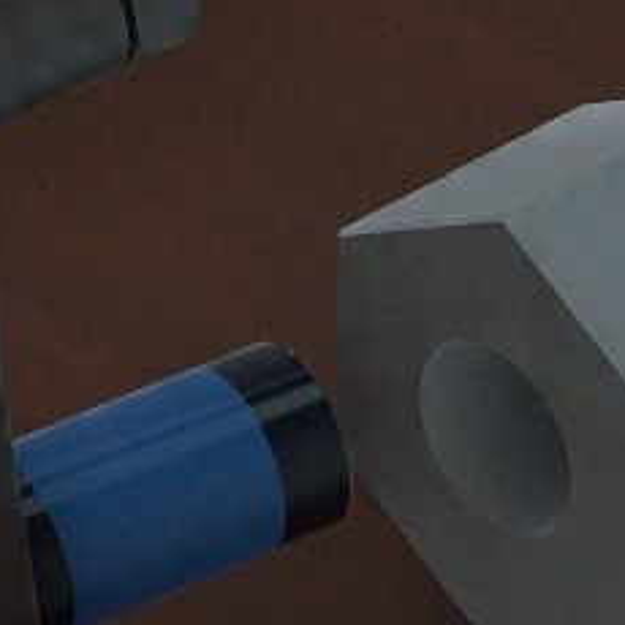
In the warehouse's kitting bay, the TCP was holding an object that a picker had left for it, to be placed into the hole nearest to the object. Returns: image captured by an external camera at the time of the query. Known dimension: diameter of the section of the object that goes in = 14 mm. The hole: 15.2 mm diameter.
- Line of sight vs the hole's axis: 55 degrees
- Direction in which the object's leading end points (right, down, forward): [0.80, -0.35, 0.48]
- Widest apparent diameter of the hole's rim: 214 px
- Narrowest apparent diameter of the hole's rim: 124 px
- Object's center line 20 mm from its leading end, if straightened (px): [106, 540]
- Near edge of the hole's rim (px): [550, 409]
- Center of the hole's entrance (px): [494, 439]
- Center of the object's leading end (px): [319, 424]
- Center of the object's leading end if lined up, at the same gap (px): [413, 485]
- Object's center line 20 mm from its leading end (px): [76, 524]
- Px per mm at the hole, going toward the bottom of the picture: 14.1
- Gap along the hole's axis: 7.9 mm
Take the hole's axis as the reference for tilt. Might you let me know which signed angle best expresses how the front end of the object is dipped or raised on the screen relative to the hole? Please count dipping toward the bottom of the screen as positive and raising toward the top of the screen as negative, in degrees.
+6°
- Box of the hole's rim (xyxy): [420, 340, 570, 536]
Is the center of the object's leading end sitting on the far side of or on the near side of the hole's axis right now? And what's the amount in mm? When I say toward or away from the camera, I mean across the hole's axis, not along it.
Far side, 6.7 mm
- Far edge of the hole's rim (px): [440, 468]
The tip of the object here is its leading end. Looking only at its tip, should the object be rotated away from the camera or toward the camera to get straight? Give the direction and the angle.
Away from the camera, 8°
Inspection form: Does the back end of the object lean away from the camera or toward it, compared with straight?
The back end leans 8° away from the camera.
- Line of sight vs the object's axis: 65 degrees
